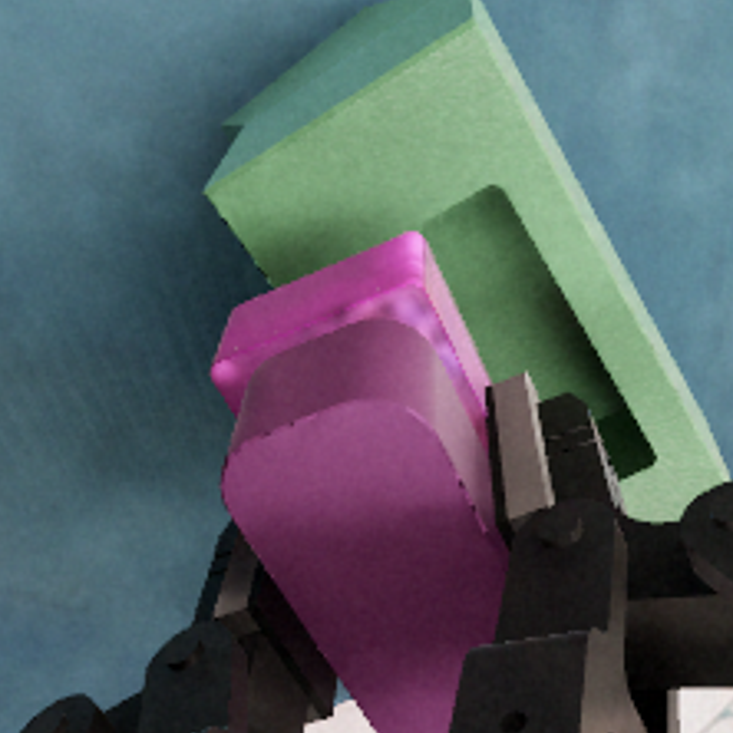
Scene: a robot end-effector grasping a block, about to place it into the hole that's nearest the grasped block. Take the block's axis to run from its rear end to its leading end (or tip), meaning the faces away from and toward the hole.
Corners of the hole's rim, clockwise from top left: (327, 278), (498, 179), (661, 462), (503, 533)
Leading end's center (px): (407, 434)
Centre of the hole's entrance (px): (501, 374)
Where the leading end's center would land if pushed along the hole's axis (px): (411, 359)
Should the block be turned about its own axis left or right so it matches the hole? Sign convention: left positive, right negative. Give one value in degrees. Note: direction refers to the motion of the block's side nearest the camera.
7
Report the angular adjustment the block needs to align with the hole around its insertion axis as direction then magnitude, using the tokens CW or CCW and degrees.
CCW 7
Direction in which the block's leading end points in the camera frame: [0.04, -0.53, 0.85]
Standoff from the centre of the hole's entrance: 26.7 mm
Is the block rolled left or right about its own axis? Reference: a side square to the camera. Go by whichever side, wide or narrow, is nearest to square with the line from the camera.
Left
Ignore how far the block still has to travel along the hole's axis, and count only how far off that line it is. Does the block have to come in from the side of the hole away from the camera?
No
